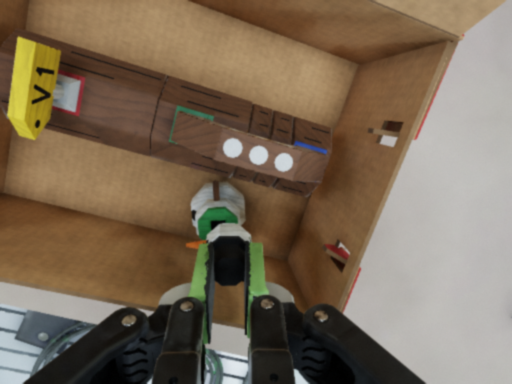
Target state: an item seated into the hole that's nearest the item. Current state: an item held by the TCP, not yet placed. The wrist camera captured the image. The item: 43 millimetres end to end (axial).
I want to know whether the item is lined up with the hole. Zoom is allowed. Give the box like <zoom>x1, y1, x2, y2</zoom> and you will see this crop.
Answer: <zoom>200, 170, 300, 270</zoom>
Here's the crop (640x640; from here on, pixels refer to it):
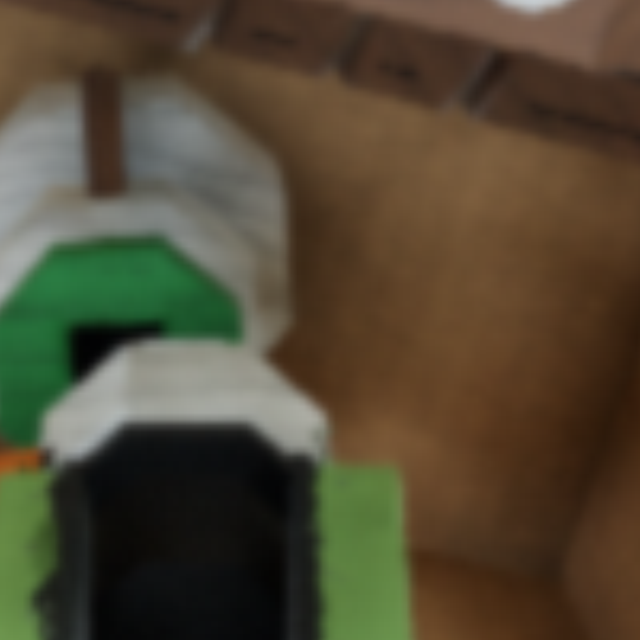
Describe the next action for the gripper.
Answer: Swing the item's rear end 9.5 degrees towards the camera, pivoting on its leading end. Roll it 4.8 degrees counterclockwise, as seen from its rear end. Shift the item 6.3 mm left and 3.2 mm away from the camera. Then slide it straight in.
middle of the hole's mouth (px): (117, 371)
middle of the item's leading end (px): (182, 362)
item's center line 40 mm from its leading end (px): (185, 630)
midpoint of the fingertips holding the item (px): (187, 577)
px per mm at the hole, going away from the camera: 9.6
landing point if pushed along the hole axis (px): (181, 338)
